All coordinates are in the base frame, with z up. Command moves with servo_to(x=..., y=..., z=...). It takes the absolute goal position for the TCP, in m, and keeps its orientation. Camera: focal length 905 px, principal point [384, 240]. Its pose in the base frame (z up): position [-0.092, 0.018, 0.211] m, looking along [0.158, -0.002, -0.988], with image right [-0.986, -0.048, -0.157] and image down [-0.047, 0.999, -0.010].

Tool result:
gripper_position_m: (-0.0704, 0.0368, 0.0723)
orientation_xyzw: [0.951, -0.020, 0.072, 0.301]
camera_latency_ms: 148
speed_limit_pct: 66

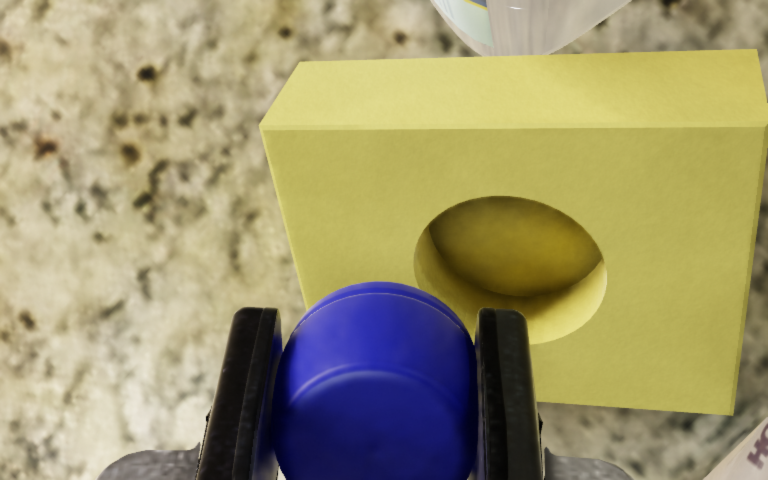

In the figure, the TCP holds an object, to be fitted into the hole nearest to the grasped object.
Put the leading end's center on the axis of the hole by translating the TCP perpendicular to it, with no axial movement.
servo_to(x=-0.0873, y=0.0393, z=0.0719)

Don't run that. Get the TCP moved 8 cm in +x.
servo_to(x=0.0096, y=0.0368, z=0.0723)
